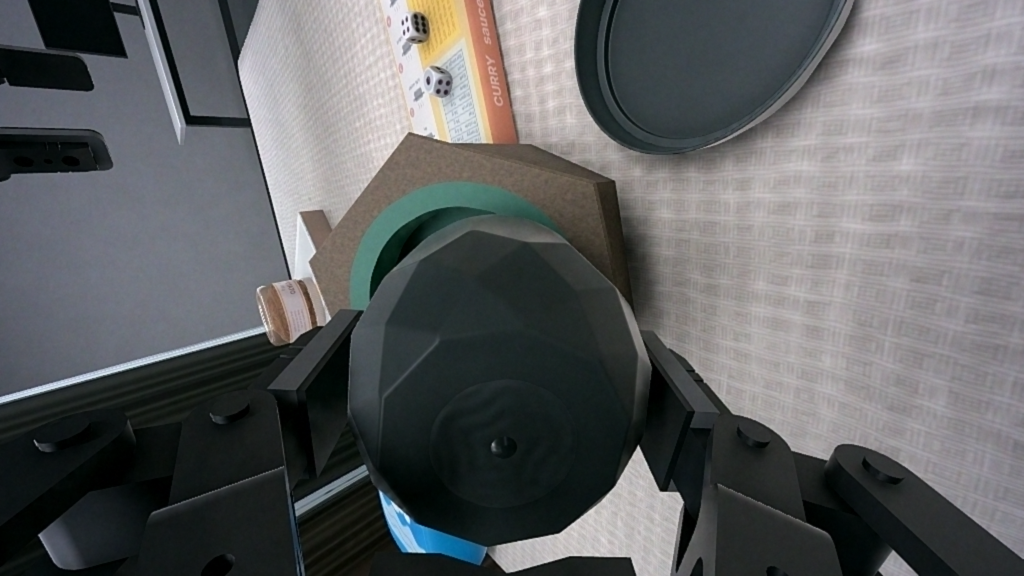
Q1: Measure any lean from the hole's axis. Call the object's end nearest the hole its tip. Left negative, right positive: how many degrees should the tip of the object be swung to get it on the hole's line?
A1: 13°
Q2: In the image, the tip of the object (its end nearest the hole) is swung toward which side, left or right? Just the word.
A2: left
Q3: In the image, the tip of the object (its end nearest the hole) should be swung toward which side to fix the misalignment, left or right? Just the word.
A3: right
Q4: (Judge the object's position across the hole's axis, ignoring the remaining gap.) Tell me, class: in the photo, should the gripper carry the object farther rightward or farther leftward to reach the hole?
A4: It should carry it farther leftward.
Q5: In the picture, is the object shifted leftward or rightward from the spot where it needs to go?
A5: It's shifted rightward.
